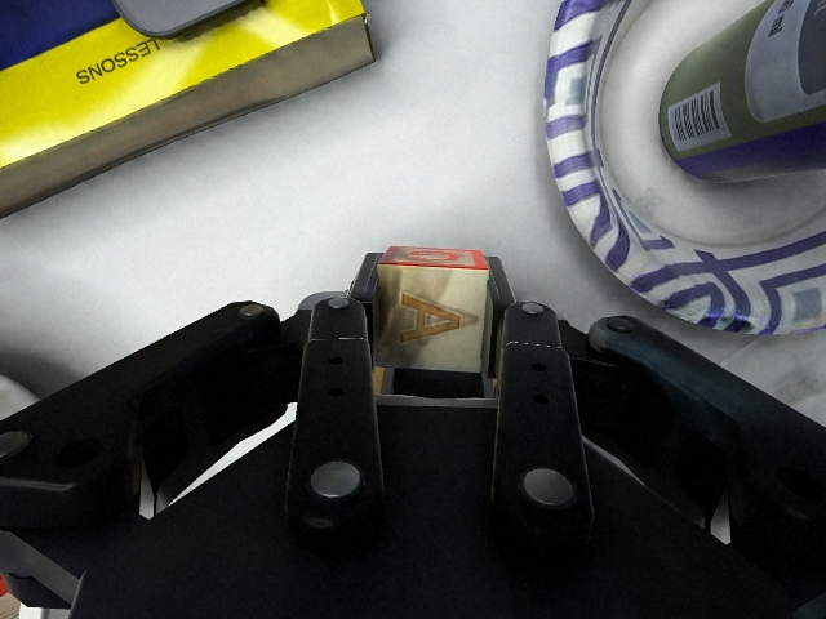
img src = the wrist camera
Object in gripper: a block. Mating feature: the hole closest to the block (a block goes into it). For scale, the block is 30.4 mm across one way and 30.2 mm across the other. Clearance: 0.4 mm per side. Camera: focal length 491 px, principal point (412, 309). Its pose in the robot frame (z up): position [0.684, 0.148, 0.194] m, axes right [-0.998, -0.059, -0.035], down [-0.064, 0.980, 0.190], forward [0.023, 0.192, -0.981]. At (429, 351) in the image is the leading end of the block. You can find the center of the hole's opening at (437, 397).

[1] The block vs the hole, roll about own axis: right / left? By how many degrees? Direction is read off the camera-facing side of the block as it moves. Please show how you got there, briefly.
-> Across its leading end, its midline runs from (381, 348) to (477, 354)
Matched to the hole, that would run from (380, 348) to (477, 354)
So it's rolled about 1° left
Answer: 1° left
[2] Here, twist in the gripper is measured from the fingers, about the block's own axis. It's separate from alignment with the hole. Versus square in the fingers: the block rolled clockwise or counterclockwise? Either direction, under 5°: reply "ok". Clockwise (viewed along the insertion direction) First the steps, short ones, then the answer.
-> Across its leading end, its midline runs from (381, 348) to (477, 354)
Square in the fingers, that would run from (380, 349) to (477, 353)
So it's rolled about 2° clockwise
Answer: ok
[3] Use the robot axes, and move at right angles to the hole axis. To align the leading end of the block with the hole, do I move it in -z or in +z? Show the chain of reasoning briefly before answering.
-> Move right ≈ 4.0 mm, along [-1.00, 0.01, 0.03]
Move away from the camera ≈ -2.1 mm, along [-0.03, -0.36, -0.93]
z: 4.0 × 0.03 + -2.1 × -0.93 = 2.1 mm
Answer: +z
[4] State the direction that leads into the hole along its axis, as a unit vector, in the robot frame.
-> [0.00, 0.93, -0.36]
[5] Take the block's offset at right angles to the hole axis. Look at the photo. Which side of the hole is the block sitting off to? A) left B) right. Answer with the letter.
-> A
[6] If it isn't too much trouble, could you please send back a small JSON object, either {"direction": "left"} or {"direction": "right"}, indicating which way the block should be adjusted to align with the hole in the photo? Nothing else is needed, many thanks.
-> {"direction": "right"}
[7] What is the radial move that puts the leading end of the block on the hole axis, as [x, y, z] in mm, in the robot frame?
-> [-3.9, 0.8, 2.1]
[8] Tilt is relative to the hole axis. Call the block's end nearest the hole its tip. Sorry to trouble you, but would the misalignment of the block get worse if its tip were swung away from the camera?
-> No
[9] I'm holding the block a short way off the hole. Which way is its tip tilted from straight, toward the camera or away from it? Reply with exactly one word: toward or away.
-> toward
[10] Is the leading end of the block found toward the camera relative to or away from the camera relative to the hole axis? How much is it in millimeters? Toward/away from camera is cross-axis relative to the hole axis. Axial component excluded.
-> 2.1 mm away
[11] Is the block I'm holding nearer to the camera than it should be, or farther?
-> It's farther than it should be.
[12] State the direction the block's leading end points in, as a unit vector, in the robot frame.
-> [-0.01, 1.00, -0.10]
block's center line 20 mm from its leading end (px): (432, 289)
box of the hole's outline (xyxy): [385, 364, 488, 435]
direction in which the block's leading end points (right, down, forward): [-0.04, 0.96, 0.29]
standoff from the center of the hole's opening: 16.8 mm
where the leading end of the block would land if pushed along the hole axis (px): (426, 391)
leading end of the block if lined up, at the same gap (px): (441, 356)
